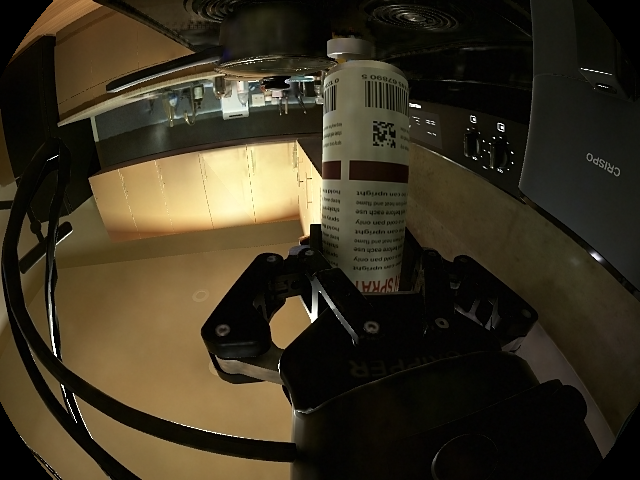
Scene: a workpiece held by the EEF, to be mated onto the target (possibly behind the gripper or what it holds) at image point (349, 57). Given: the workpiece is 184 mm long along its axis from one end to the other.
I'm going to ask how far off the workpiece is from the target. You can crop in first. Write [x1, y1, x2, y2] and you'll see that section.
[250, 0, 470, 220]
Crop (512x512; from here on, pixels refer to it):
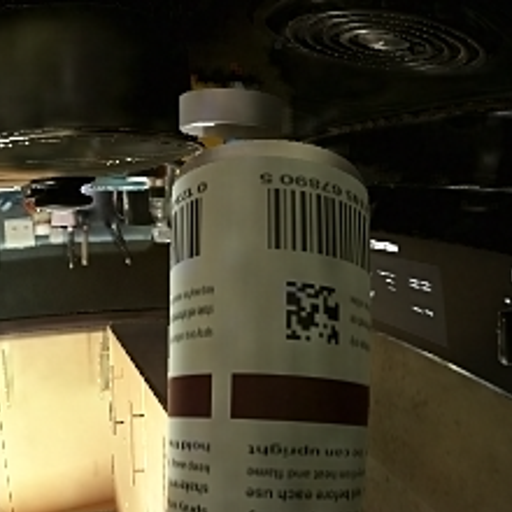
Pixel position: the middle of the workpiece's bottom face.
(269, 178)
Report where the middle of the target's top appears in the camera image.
(230, 132)
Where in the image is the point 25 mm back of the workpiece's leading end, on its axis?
(270, 260)
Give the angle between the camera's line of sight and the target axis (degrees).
81°
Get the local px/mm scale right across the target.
3.9
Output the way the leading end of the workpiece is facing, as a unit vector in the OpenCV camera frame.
[0.02, -0.97, -0.24]
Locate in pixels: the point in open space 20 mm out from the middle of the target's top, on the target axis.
(229, 204)
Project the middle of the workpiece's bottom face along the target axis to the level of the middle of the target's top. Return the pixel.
(270, 140)
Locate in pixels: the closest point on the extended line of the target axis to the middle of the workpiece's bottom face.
(230, 173)
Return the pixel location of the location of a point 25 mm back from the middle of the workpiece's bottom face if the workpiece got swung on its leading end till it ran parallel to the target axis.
(266, 263)
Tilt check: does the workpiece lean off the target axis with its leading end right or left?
left
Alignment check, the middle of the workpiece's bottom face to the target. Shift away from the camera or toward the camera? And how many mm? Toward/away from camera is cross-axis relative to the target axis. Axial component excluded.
Can't tell exactly from this view: probably between 15 mm toward and 2 mm away. I'd look again from closer, or from another side.
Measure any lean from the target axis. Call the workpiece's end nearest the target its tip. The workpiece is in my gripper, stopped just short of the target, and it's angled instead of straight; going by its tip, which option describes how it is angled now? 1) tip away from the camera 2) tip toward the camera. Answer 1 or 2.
1
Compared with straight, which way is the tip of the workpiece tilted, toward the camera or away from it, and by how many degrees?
Away from the camera, 20°
